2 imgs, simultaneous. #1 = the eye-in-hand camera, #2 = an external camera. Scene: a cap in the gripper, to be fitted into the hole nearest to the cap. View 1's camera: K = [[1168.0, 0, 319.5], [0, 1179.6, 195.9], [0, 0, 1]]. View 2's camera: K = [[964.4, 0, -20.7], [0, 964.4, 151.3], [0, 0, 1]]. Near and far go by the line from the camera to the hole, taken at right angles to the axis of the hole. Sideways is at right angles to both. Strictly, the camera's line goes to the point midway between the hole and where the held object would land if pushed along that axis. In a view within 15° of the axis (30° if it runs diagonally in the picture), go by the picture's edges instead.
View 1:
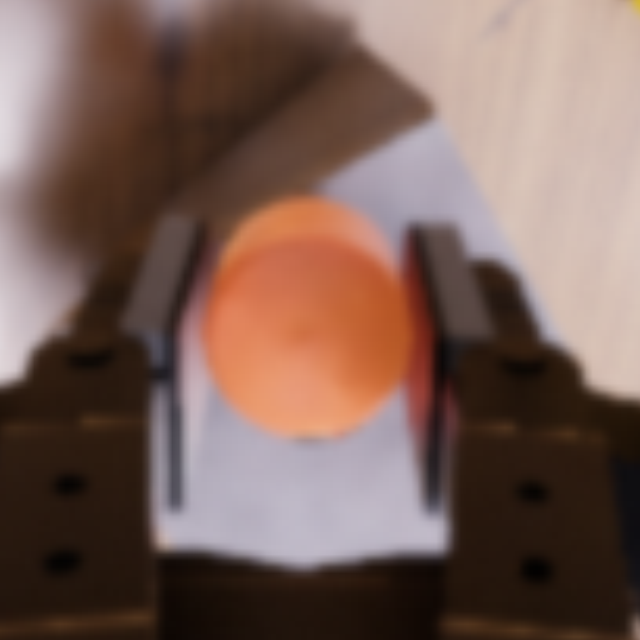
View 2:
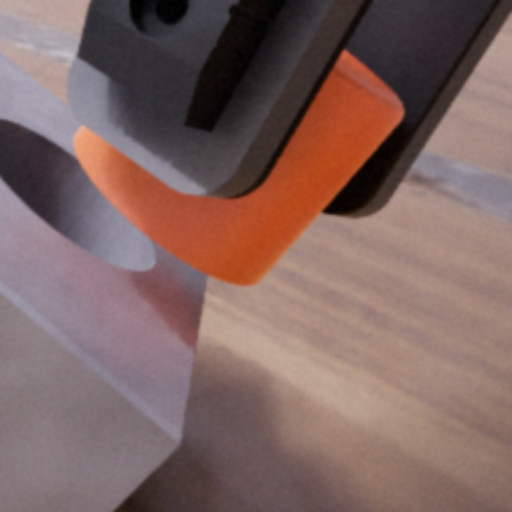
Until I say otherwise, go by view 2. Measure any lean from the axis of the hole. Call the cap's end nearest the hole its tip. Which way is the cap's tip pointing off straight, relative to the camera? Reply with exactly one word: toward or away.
away
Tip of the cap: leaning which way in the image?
Right
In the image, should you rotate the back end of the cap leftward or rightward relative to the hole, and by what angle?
Rightward, 2°
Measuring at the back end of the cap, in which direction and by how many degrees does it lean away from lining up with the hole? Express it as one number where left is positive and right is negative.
+2°
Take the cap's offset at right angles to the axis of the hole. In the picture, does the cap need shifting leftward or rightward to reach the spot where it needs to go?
It needs shifting leftward.
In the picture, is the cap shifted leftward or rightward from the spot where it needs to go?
It's shifted rightward.
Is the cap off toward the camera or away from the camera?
toward the camera
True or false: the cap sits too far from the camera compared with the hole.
False
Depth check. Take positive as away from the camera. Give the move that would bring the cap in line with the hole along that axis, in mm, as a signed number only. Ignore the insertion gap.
+6
